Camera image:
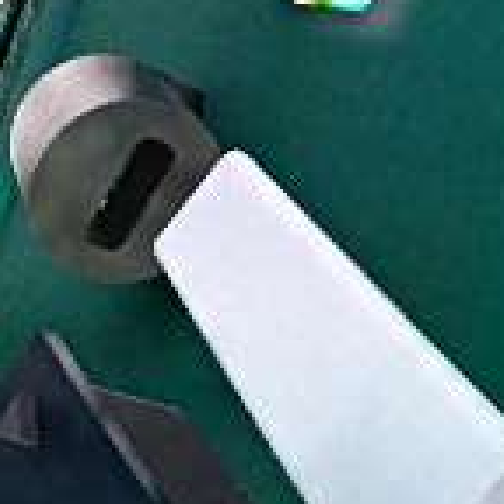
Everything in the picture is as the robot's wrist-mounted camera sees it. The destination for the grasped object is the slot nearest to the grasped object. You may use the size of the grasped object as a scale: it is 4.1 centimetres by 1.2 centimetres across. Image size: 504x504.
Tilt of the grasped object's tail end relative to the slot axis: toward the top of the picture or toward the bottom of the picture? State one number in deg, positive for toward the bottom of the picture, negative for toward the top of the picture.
-2
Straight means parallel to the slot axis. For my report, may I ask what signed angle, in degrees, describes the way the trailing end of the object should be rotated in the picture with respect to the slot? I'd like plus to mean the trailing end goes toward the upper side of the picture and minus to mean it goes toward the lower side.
-2°
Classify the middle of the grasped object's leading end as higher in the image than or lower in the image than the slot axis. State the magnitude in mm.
12.5 mm higher
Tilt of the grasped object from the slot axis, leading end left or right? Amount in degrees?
0°
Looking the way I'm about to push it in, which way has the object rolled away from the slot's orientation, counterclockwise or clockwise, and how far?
Clockwise, 8°.
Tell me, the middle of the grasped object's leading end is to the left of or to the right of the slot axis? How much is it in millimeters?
14.0 mm right
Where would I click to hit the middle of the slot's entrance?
(130, 195)
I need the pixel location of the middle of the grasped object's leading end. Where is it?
(204, 207)
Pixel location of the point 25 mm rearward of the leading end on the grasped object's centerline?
(232, 244)
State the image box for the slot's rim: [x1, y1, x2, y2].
[85, 138, 175, 249]
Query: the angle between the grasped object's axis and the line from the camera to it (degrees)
31
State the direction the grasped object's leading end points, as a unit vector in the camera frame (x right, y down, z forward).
[-0.38, -0.35, 0.86]
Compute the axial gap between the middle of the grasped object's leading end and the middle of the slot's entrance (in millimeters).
40.5
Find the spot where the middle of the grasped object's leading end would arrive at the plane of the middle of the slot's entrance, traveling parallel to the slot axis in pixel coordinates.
(167, 155)
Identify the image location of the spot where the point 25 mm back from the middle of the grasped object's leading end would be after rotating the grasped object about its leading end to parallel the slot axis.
(233, 246)
